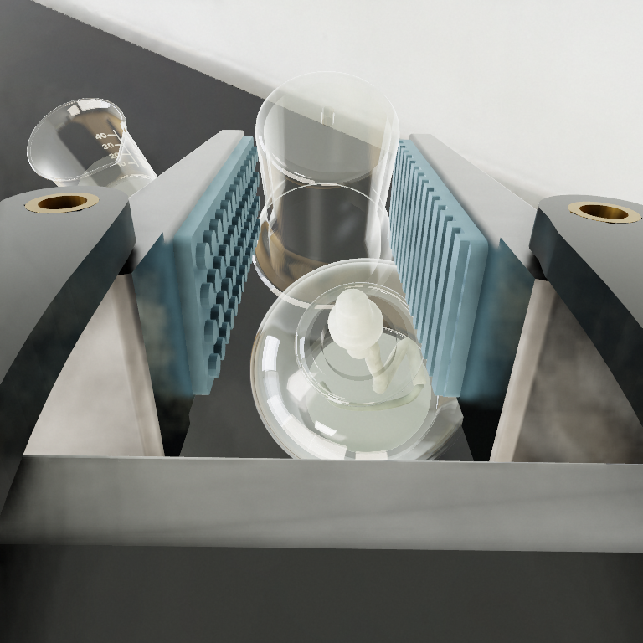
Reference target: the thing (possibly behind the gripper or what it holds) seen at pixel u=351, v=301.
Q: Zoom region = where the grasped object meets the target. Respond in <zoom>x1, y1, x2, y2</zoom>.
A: <zoom>190, 130, 450, 390</zoom>
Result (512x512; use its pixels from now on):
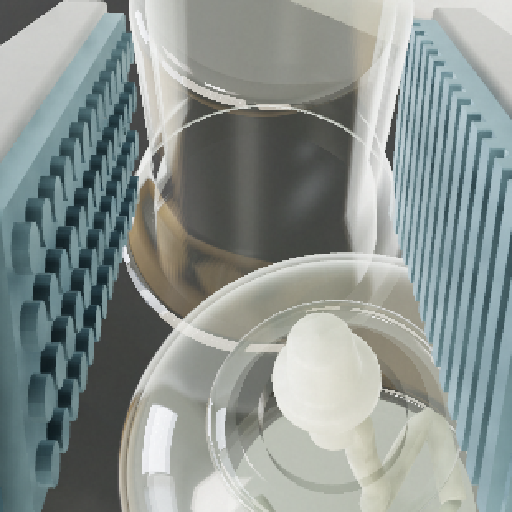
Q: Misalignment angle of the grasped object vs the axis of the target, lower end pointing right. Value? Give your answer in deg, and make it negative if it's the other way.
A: -8
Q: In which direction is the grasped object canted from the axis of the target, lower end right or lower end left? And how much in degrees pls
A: 8° left
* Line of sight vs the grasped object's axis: 30°
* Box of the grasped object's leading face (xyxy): [120, 107, 408, 358]
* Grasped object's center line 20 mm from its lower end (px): x=267, y=127
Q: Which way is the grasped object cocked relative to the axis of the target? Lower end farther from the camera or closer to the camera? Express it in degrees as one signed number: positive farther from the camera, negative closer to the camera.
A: 2
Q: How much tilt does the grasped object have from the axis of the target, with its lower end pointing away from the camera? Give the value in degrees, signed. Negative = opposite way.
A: 2
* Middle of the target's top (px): x=318, y=336
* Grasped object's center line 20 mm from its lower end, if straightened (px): x=240, y=127
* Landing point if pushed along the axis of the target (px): x=291, y=338
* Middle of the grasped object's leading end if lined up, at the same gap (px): x=299, y=224
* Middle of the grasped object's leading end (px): x=264, y=226
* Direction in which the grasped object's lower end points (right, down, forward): [-0.01, 0.37, 0.93]
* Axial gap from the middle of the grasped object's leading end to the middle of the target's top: 33.1 mm
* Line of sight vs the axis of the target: 25°
